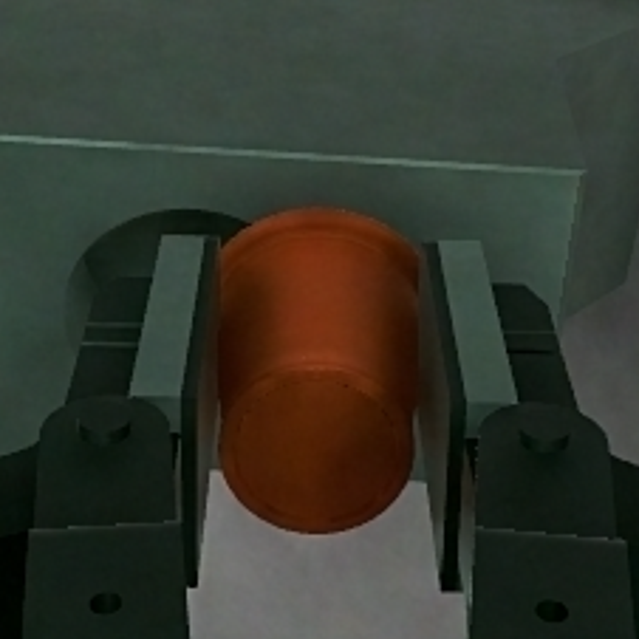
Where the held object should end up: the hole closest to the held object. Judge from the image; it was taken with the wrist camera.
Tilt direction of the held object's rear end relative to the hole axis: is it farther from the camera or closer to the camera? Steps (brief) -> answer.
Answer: Leading end at (318, 317)
20 mm back along its center line: (317, 408)
If it were straight, that would be at (317, 423)
The difference has a component of 14.4 px closer to the camera
At about 7.05 px/mm, that's 14.4 / 7.05 = 2.0 mm
Its rear end leans asin(2.0 / 20) = 6° that way, so its leading end points farther from the camera
So: closer
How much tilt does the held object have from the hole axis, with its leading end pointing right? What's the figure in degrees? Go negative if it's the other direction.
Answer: 1
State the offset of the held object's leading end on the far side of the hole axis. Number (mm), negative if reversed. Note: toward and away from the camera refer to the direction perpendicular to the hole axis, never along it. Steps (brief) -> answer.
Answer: Leading end at (318, 317), hole at (189, 316)
Gap along the axis ≈ 7.0 mm
Pushed straight in, it lands at (318, 284)
Its miss has a component of 39.5 px closer to the camera
Scale that way ≈ 6.4 px/mm
Offset = 39.5 / 6.4 = 6.2 mm
So: -6.2
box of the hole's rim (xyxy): [62, 208, 315, 418]
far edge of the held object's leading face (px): (309, 424)
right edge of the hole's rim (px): (315, 324)
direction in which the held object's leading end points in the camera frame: [0.01, -0.31, 0.95]
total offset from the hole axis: 17.6 mm
